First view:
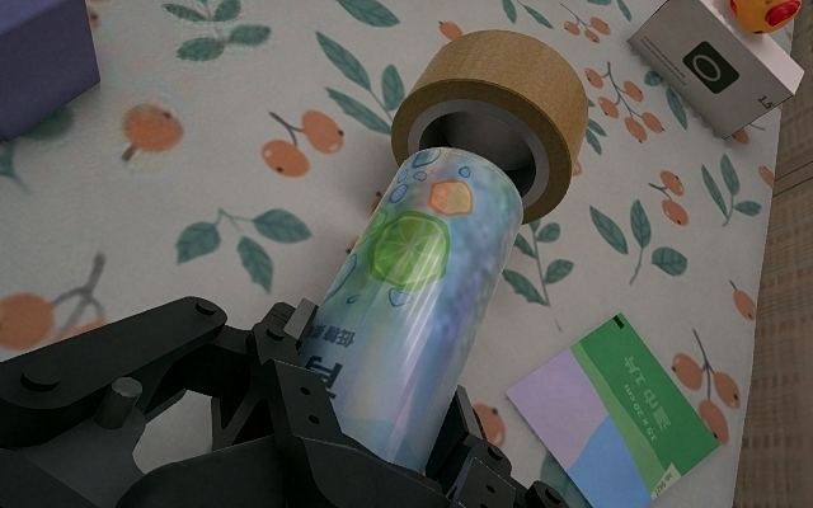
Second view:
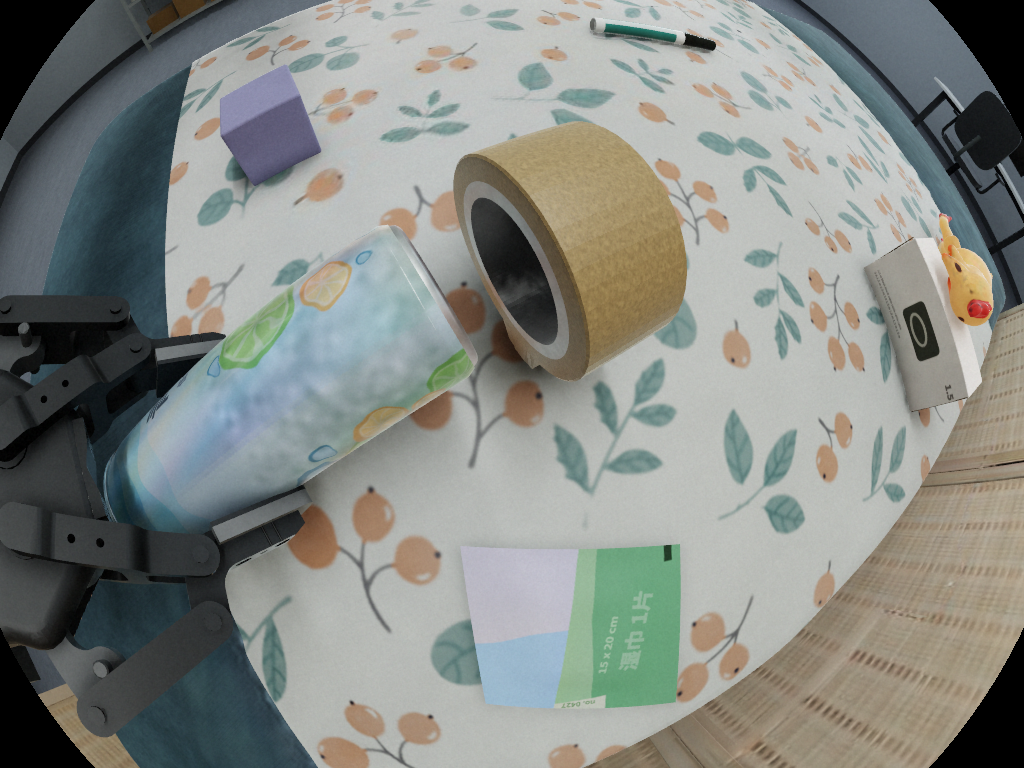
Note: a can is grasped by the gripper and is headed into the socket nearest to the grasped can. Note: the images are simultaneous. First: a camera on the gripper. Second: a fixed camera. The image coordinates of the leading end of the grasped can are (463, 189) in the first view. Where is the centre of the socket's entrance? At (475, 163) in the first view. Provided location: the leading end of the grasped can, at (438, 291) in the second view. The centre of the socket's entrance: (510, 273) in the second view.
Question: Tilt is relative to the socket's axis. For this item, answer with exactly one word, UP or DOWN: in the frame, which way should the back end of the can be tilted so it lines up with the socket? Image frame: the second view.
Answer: UP
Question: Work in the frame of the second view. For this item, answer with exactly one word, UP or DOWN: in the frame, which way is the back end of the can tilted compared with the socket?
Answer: DOWN
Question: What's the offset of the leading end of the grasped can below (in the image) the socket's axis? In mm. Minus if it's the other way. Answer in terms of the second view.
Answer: -5.2
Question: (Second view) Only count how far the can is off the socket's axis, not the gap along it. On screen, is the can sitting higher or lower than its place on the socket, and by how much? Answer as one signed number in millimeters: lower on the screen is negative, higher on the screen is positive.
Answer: +5.2 mm
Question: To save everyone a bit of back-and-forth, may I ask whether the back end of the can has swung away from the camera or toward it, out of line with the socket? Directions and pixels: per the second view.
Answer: Away
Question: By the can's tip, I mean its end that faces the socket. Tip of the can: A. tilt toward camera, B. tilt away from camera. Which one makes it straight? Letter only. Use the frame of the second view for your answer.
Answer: B
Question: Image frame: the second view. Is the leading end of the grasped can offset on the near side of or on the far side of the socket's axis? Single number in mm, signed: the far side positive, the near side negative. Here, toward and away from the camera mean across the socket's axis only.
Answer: -7.5
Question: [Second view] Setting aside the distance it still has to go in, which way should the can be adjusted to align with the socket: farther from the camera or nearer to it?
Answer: Farther
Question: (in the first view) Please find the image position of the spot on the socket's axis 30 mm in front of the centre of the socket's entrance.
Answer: (453, 207)
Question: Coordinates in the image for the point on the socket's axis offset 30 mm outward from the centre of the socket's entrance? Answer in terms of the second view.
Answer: (433, 312)
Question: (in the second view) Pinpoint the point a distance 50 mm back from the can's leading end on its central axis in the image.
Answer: (310, 376)
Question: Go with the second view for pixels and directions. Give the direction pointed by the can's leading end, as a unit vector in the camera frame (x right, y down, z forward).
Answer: [0.84, -0.53, 0.08]
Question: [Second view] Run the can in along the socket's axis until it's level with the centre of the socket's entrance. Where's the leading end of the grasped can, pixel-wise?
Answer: (509, 256)
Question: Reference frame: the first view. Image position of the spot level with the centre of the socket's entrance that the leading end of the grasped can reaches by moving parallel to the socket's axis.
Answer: (482, 150)
